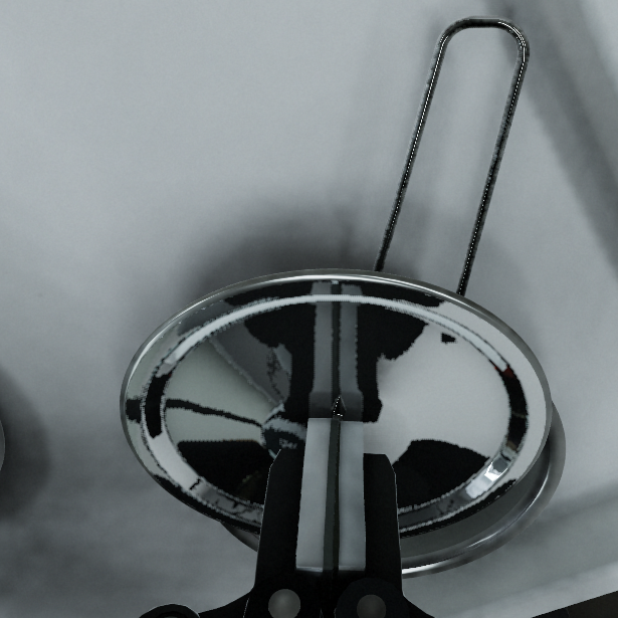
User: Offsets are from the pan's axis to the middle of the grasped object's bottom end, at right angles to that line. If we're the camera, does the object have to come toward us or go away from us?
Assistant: away from us

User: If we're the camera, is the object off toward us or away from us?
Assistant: toward us

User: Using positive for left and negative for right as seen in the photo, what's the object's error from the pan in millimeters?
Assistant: +10.6 mm

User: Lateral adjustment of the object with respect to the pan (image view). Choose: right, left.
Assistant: Right

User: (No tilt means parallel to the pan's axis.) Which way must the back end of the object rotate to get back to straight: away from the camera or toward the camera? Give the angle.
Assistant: Toward the camera, 6°

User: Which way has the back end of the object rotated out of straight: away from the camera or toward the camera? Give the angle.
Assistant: Away from the camera, 6°
